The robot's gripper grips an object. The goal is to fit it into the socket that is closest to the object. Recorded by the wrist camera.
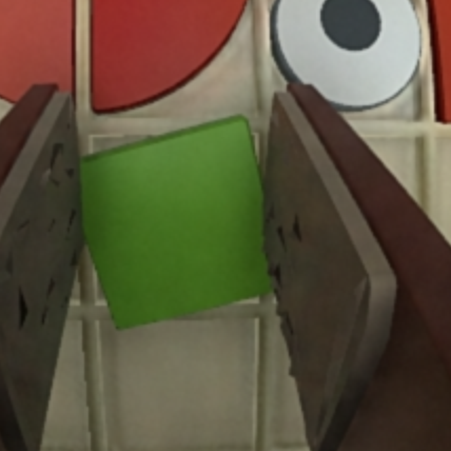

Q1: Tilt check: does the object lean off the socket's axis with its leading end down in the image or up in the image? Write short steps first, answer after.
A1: Leading end at (177, 221)
10 mm back along its center line: (178, 244)
If it were straight, that would be at (178, 229)
The difference has a component of 14.8 px down in the image
At about 7.73 px/mm, that's 14.8 / 7.73 = 1.9 mm
Its rear end leans asin(1.9 / 10) = 11° that way, so its leading end points up in the image
Final answer: up
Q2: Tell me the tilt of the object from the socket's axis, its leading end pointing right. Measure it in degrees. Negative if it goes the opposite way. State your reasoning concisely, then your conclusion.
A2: Leading end at (177, 221)
10 mm back along its center line: (178, 244)
If it were straight, that would be at (178, 229)
The difference has a component of 0.0 px right
At about 7.79 px/mm, that's 0.0 / 7.79 = 0.0 mm
Its rear end leans asin(0.0 / 10) = 0° that way
Final answer: 0
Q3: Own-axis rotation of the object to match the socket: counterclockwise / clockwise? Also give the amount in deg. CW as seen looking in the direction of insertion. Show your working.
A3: Across its leading end, its midline runs from (93, 243) to (263, 199)
Matched to the socket, that would run from (89, 222) to (265, 220)
So it's rolled about 14° counterclockwise
Final answer: clockwise, 14°
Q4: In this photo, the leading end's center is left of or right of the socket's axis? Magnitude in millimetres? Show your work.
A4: Leading end at (177, 221), socket at (175, 220)
Gap along the axis ≈ 3.5 mm
Pushed straight in, it lands at (177, 219)
Its miss has a component of 2.0 px right
Scale that way ≈ 6.52 px/mm
Offset = 2.0 / 6.52 = 0.3 mm
Final answer: right, 0.3 mm
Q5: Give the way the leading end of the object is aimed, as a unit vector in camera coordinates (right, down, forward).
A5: [-0.02, -0.25, 0.97]
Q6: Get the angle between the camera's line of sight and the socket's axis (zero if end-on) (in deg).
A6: 5°
